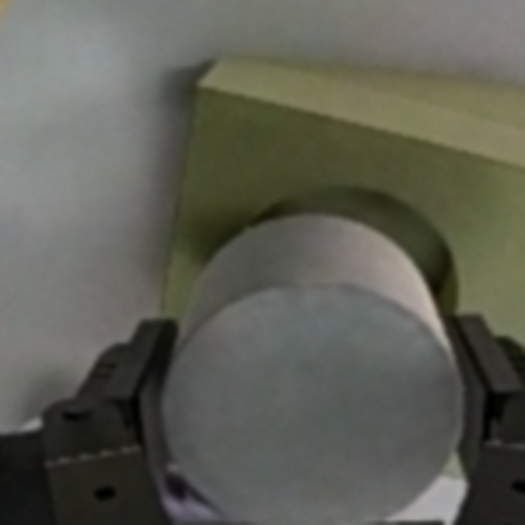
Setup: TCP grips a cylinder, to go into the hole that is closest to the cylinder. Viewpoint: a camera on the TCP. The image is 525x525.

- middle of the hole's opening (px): x=342, y=294
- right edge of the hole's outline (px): x=456, y=310
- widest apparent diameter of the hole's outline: 232 px
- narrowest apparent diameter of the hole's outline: 202 px
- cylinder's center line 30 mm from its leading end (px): x=312, y=402
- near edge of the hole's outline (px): x=358, y=186
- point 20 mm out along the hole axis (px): x=336, y=341
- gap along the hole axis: 15.1 mm
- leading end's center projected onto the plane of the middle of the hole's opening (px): x=316, y=297
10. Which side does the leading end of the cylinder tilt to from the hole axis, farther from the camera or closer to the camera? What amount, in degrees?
farther, 7 deg
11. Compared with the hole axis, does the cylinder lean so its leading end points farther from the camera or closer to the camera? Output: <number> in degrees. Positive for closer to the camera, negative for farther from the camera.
-7
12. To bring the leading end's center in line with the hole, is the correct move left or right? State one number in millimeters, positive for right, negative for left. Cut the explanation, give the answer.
5.9
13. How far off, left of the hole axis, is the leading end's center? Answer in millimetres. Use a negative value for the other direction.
5.9
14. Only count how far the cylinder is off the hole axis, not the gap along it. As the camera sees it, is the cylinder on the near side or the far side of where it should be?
the far side
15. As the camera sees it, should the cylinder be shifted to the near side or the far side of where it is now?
the near side
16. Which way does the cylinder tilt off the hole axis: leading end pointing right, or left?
left
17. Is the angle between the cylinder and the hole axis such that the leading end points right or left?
left
